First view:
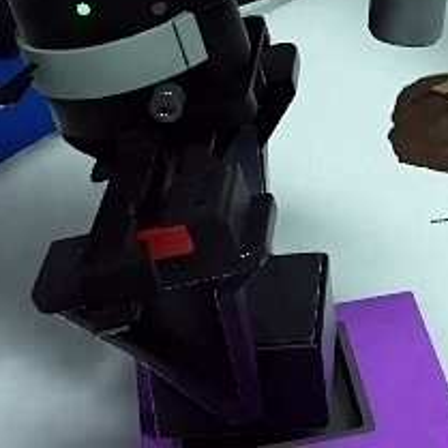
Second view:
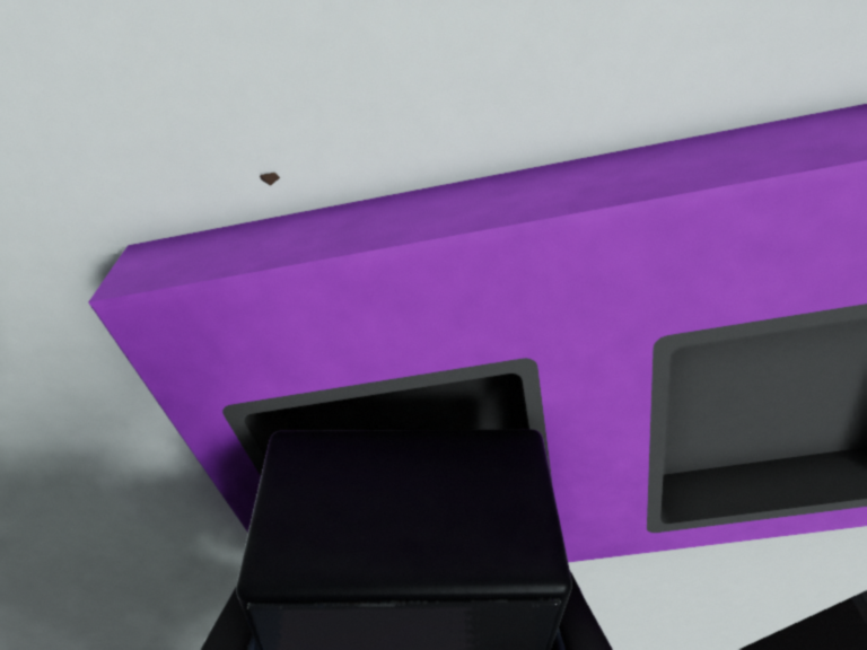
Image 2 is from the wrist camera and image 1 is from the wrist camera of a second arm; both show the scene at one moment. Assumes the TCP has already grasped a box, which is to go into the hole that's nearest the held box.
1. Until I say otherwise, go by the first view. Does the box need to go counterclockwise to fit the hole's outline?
Yes
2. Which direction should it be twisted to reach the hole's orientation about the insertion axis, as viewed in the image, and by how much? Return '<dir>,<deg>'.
counterclockwise,12.4
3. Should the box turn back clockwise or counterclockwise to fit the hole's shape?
counterclockwise
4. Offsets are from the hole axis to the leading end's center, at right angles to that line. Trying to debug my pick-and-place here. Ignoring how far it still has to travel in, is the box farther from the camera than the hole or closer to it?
Farther
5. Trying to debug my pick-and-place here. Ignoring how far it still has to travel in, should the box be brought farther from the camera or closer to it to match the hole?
Closer
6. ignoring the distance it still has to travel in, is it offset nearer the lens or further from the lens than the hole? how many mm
further from the lens, 1.0 mm
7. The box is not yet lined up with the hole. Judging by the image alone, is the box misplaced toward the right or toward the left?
Toward the left
